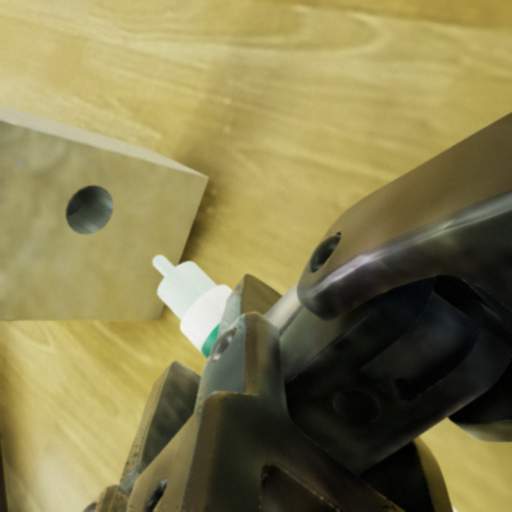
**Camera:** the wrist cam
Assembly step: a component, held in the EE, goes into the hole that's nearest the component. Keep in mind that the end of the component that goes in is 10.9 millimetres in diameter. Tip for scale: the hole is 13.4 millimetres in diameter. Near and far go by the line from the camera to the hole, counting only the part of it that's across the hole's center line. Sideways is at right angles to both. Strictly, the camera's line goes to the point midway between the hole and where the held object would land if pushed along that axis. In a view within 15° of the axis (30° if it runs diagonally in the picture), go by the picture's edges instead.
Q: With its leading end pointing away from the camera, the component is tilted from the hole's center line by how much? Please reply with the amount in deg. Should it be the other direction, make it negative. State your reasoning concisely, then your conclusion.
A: If it were straight, the component would be seen about 43° from end-on
It's seen about 62° from end-on
Its back end leans 62 - 43 = 19° farther from the camera, so its leading end points closer to the camera
Final answer: -19
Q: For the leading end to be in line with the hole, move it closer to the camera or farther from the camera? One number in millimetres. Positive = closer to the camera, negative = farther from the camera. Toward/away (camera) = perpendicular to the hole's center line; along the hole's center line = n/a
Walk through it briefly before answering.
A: Leading end at (155, 257), hole at (90, 210)
Gap along the axis ≈ 28.1 mm
Pushed straight in, it lands at (94, 216)
Its miss has a component of 6.8 px farther from the camera
Scale that way ≈ 3.22 px/mm
Offset = 6.8 / 3.22 = 2.1 mm
Final answer: +2.1
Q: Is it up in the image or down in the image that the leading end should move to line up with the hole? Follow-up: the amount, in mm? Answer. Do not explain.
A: 0.6 mm up
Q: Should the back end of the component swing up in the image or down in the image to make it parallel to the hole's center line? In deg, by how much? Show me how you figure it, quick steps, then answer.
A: Leading end at (155, 257)
10 mm back along its center line: (182, 285)
If it were straight, that would be at (181, 275)
The difference has a component of 8.2 px down in the image
At about 4.5 px/mm, that's 8.2 / 4.5 = 1.8 mm
Its back end leans asin(1.8 / 10) = 10° that way, so its leading end points up in the image
Final answer: 10° up
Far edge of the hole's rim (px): (108, 222)
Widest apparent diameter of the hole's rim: 52 px
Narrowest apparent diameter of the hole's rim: 44 px
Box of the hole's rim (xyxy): [65, 185, 113, 234]
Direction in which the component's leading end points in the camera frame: [-0.68, -0.64, 0.35]
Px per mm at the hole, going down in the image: 3.9
